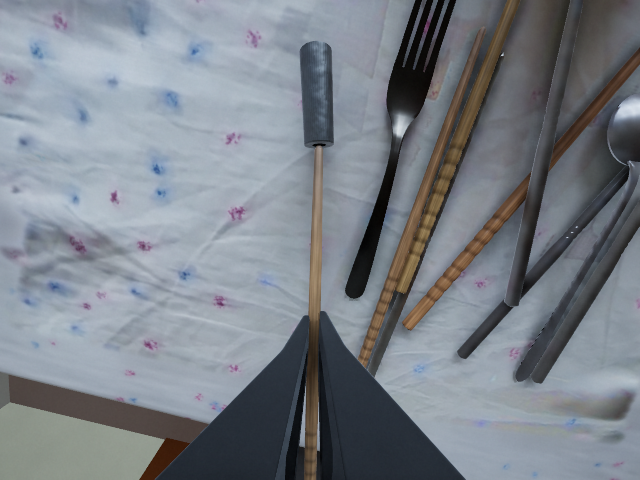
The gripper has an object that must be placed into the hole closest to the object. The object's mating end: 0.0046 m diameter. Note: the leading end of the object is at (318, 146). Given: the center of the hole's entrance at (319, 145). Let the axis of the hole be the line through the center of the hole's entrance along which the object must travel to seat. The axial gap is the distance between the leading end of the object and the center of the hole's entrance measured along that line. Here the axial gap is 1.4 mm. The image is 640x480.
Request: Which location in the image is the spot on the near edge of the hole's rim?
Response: (319, 143)

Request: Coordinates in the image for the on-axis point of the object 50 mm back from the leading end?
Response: (316, 256)

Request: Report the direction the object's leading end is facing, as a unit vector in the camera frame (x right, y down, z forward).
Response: [0.03, -0.99, -0.16]

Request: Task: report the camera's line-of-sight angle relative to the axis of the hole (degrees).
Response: 77°

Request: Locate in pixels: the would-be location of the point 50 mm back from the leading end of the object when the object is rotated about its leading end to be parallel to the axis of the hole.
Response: (322, 254)

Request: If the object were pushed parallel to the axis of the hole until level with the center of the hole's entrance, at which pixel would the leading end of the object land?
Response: (318, 142)

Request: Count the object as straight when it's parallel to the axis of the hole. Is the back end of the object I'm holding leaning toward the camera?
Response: Yes.

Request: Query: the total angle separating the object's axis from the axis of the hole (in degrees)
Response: 5°
